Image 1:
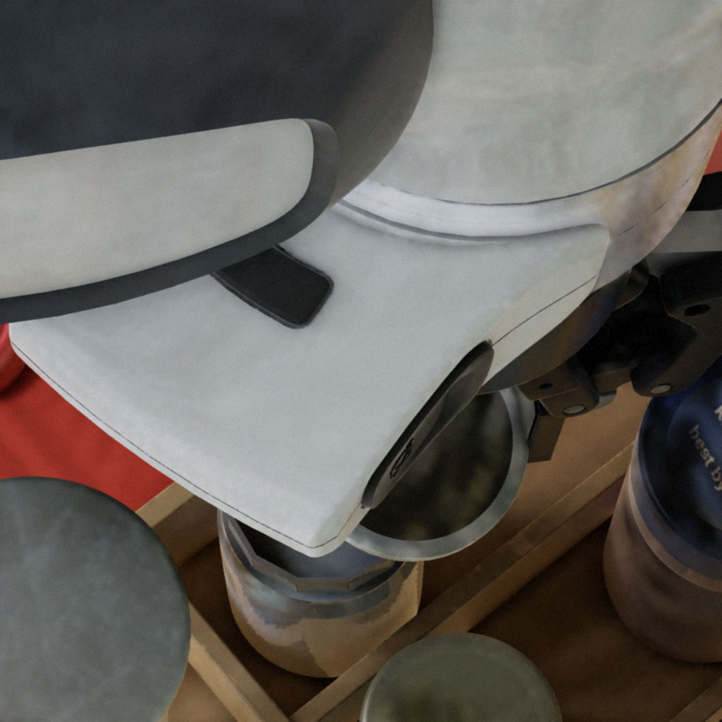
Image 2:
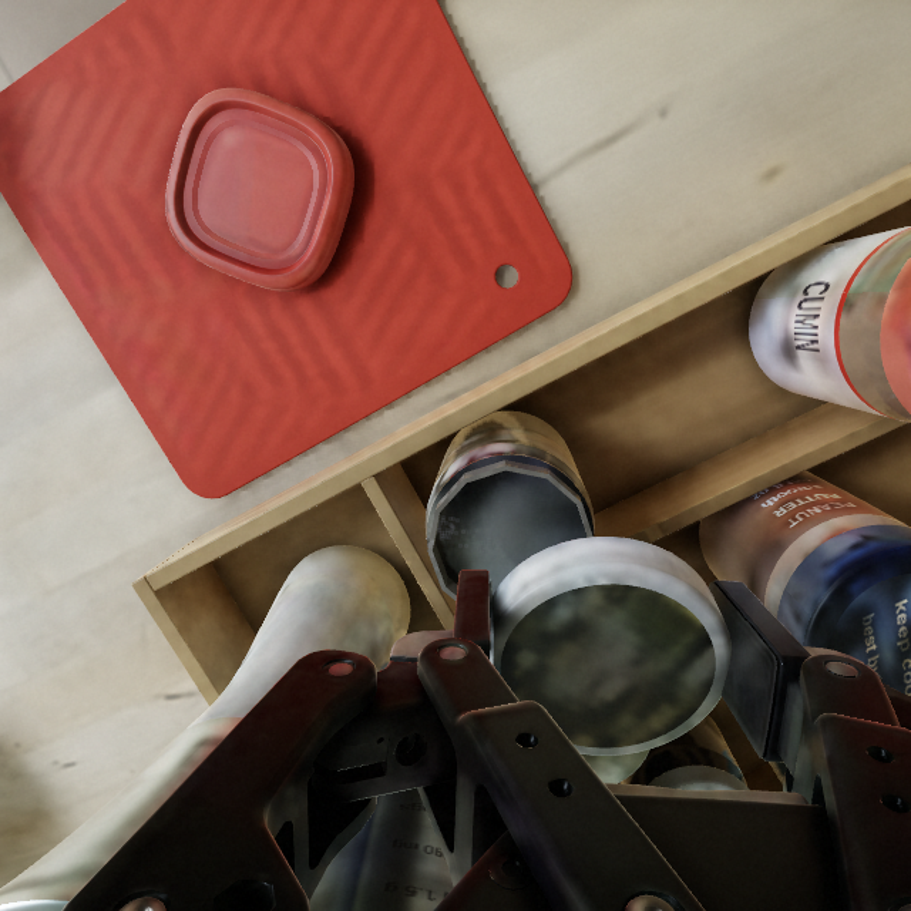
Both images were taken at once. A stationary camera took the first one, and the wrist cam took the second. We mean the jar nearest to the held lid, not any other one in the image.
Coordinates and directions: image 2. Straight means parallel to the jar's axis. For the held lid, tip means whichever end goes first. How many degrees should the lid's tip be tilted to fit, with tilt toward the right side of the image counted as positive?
-3°
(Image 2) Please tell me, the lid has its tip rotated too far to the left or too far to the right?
Too far to the right.
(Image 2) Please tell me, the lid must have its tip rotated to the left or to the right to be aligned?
To the left.
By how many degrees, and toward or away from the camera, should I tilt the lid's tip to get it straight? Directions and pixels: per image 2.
14 degrees, away from the camera.
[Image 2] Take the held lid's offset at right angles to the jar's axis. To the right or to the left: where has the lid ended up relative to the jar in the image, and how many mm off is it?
To the right, 18.8 mm
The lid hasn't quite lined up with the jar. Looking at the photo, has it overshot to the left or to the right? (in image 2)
It has overshot to the right.
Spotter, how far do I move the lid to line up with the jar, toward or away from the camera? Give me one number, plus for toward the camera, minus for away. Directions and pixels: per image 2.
+10.3 mm
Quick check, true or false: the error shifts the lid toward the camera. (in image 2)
False
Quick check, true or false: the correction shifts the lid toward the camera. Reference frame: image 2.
True
